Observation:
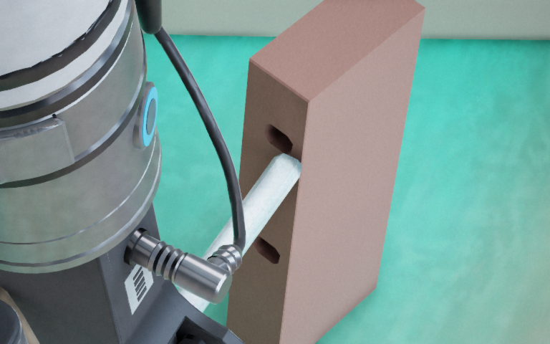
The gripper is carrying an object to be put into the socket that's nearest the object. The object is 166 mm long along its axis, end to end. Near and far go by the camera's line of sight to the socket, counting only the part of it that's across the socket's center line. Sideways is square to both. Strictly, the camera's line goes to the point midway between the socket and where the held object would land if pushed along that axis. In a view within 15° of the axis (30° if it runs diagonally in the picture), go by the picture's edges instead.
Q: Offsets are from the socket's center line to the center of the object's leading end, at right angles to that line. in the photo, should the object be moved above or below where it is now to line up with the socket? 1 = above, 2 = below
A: 1
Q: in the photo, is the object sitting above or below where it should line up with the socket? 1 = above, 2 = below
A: 2
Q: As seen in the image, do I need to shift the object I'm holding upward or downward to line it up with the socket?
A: upward
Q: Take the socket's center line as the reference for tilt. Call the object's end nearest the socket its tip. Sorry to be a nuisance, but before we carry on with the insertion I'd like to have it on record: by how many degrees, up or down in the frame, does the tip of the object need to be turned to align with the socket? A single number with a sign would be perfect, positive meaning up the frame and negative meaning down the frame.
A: -12.0°
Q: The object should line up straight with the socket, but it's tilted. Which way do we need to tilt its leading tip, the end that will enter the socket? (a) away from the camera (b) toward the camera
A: b
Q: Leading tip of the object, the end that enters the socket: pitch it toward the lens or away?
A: Toward the lens
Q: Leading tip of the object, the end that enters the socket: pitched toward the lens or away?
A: Away
